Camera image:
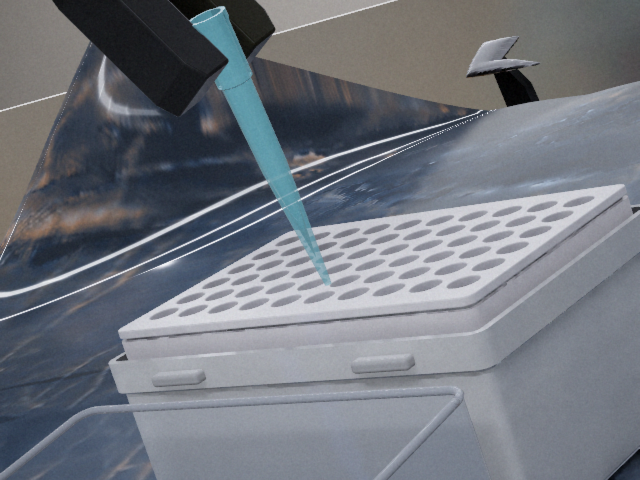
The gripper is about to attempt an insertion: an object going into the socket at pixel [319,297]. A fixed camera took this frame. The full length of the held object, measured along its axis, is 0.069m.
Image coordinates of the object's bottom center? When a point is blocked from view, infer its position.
[328, 284]
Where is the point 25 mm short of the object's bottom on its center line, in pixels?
[285, 190]
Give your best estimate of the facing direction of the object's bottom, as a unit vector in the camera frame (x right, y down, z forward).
[0.39, 0.85, 0.35]
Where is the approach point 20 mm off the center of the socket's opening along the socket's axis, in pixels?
[293, 217]
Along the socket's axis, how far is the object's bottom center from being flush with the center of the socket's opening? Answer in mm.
3.4 mm
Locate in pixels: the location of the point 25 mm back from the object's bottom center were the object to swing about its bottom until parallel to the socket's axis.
[295, 182]
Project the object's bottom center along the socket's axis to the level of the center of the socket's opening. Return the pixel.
[332, 297]
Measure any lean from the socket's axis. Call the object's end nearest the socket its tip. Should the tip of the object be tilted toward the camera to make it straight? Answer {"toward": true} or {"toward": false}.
{"toward": true}
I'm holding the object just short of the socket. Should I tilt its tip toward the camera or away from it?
Toward the camera.
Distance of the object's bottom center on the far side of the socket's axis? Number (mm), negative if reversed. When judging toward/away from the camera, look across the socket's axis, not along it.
-4.5
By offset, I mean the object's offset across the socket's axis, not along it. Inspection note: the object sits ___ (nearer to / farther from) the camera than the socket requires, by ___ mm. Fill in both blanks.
Nearer to, 4.5 mm
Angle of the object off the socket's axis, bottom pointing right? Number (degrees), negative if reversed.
6
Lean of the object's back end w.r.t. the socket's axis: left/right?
Left
